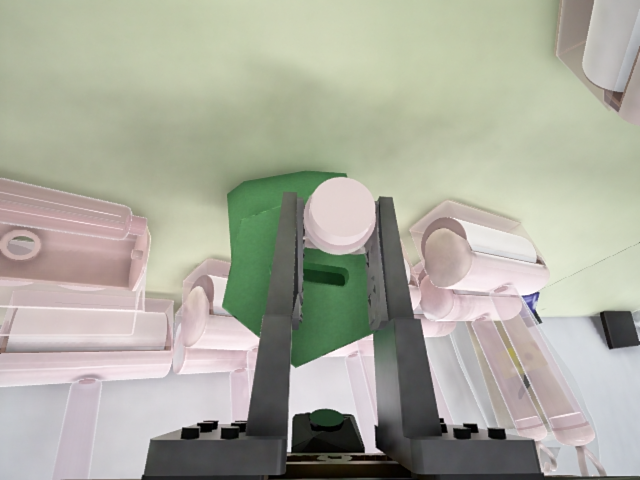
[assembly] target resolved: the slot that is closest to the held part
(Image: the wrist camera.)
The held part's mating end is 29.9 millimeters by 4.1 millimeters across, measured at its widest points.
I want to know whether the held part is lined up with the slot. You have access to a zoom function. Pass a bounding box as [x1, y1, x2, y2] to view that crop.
[210, 100, 430, 320]
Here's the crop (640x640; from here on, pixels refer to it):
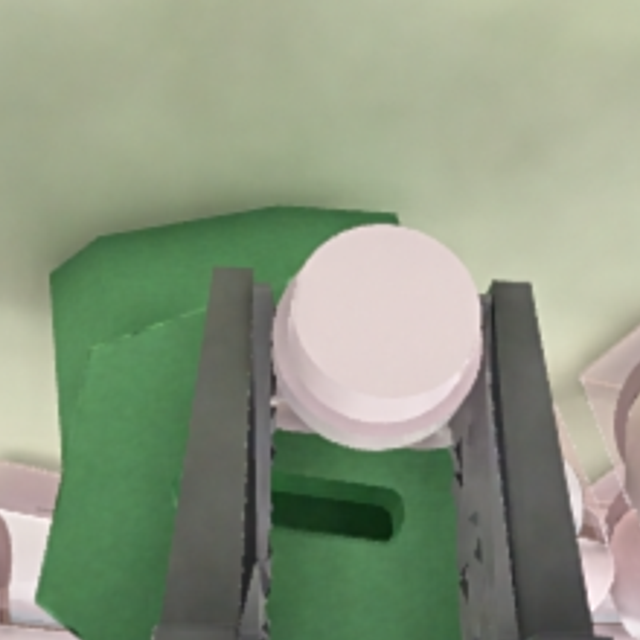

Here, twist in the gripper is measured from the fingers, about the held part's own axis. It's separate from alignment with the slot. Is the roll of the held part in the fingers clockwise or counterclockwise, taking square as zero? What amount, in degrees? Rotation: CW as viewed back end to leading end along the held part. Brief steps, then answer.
Across its leading end, its midline runs from (259, 415) to (434, 442)
Square in the fingers, that would run from (258, 426) to (434, 432)
So it's rolled about 7° clockwise
Answer: clockwise, 7°

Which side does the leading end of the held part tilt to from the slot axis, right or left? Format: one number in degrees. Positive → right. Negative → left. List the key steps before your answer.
Leading end at (347, 429)
30 mm back along its center line: (375, 345)
If it were straight, that would be at (372, 349)
The difference has a component of 2.4 px right
At about 9.31 px/mm, that's 2.4 / 9.31 = 0.3 mm
Its back end leans asin(0.3 / 30) = 1° that way, so its leading end points left
Answer: -1

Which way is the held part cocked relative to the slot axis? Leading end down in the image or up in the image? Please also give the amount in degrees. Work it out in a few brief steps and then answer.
Leading end at (347, 429)
30 mm back along its center line: (375, 345)
If it were straight, that would be at (372, 349)
The difference has a component of 4.6 px up in the image
At about 8.74 px/mm, that's 4.6 / 8.74 = 0.5 mm
Its back end leans asin(0.5 / 30) = 1° that way, so its leading end points down in the image
Answer: down, 1°

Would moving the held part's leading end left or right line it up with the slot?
left

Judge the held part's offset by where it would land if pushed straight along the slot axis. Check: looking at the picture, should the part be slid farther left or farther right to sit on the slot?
Farther left

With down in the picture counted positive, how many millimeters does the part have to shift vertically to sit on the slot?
7.8 mm

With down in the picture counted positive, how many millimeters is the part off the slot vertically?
-7.8 mm
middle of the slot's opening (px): (288, 500)
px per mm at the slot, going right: 7.0

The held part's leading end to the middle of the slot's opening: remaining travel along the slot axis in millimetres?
Unclear when looking along the axis: about 7 to 22 mm. A look from the side would help.
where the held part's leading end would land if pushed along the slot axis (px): (340, 449)
